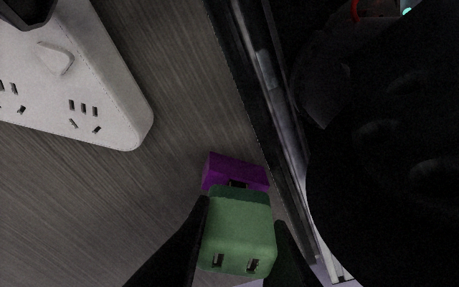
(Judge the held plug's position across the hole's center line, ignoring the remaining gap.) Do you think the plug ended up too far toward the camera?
Yes

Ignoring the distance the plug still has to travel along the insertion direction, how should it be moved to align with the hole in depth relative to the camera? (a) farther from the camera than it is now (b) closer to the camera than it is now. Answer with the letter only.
a

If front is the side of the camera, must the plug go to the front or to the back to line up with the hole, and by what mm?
To the back, 5.8 mm.

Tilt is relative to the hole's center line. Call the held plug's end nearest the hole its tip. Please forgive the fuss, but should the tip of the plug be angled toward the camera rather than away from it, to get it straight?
Yes

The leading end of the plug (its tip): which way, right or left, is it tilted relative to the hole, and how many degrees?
Right, 7°

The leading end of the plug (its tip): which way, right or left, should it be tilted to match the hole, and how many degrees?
Left, 7°

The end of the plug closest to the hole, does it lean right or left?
It leans right.

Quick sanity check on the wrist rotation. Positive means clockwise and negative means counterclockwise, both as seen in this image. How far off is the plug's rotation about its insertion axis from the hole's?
-12°

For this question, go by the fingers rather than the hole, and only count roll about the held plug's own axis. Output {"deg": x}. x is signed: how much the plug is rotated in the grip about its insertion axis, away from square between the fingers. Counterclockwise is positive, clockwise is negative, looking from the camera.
{"deg": 12}

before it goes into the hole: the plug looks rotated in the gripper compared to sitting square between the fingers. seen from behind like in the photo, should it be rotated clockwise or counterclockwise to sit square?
clockwise

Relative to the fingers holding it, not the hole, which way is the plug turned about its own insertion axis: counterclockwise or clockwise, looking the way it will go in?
Counterclockwise
